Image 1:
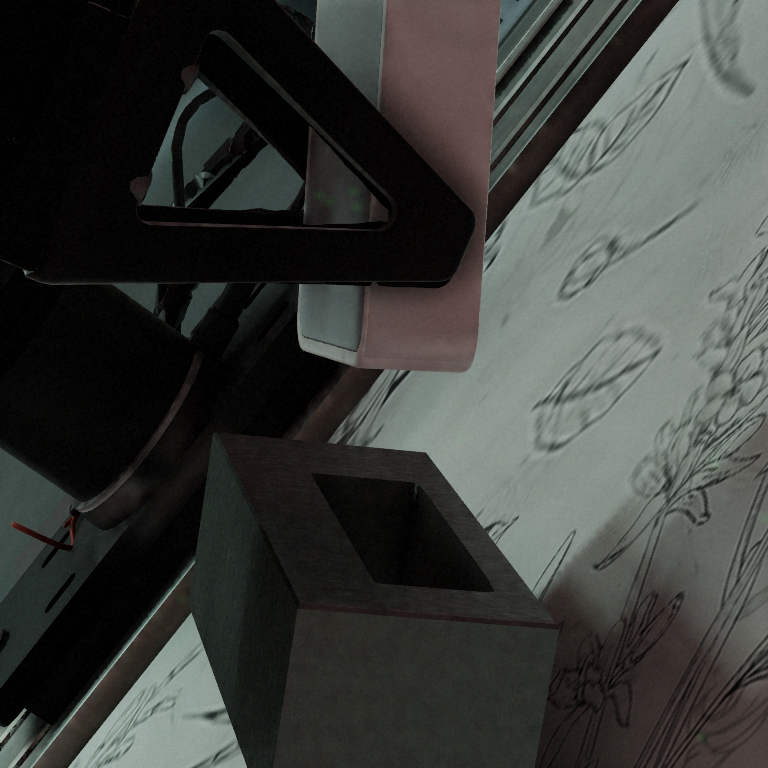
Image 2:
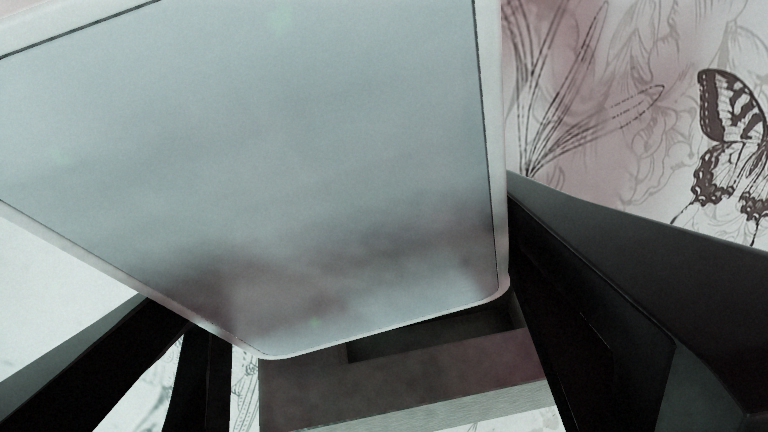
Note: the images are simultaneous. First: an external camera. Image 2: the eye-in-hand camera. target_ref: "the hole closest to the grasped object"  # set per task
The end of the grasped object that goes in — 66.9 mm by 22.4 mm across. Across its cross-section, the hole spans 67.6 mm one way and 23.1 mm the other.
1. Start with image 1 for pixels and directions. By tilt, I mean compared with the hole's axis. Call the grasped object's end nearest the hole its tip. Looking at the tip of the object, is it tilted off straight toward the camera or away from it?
Toward
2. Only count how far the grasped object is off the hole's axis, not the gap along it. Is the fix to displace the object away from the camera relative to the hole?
No
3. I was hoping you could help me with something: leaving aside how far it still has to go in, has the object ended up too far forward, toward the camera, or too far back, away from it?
back
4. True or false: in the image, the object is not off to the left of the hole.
False
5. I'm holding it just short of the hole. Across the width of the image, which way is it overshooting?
To the left.
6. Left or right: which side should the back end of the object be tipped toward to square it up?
Right
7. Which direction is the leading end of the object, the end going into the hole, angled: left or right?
right
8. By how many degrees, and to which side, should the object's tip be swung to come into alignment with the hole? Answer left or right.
5.7 degrees, left
